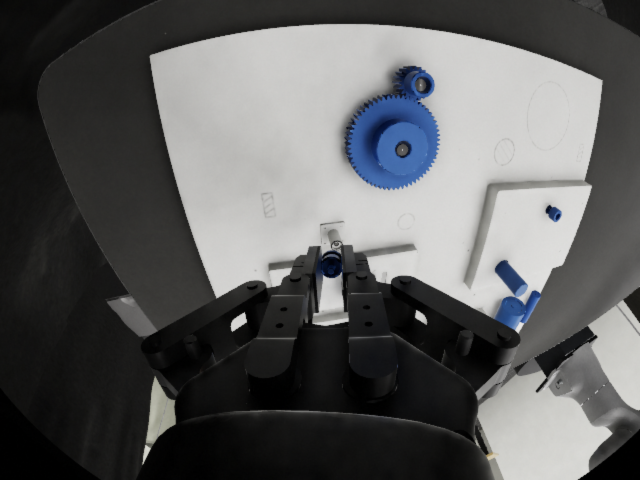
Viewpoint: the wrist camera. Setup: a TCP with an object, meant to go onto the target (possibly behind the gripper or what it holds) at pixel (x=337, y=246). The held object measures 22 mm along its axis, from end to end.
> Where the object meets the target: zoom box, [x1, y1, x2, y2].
[290, 220, 390, 320]
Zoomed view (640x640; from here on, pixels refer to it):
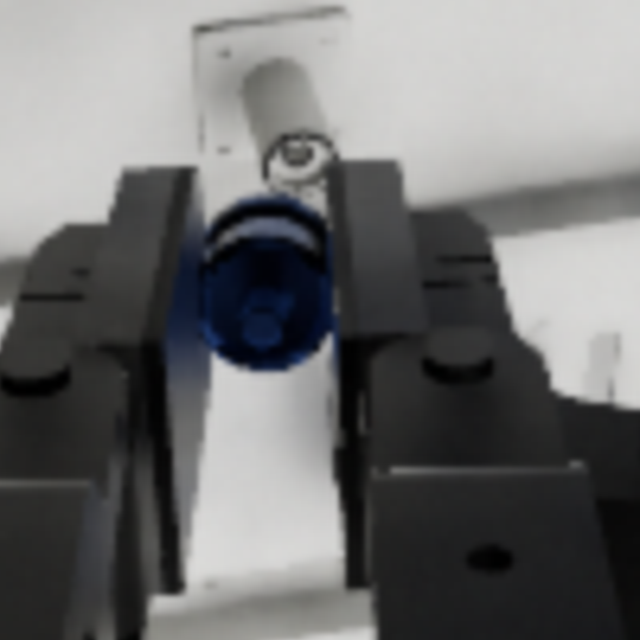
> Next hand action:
Tilt the object's rear end 5 degrees to the right and 25 degrees further from the camera, pivoting on its leading end. Move the object 5.7 mm to the right and 5.6 mm further from the camera. Then guide it straight on.
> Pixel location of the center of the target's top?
x=301, y=167
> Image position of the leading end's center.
x=269, y=262
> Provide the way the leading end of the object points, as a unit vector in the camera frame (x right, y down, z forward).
[0.07, -0.18, 0.98]
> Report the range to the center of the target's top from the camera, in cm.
19.3 cm
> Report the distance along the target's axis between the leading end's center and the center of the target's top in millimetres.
21.1 mm
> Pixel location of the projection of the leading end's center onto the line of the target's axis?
x=340, y=289
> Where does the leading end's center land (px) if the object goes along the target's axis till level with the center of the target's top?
x=236, y=140
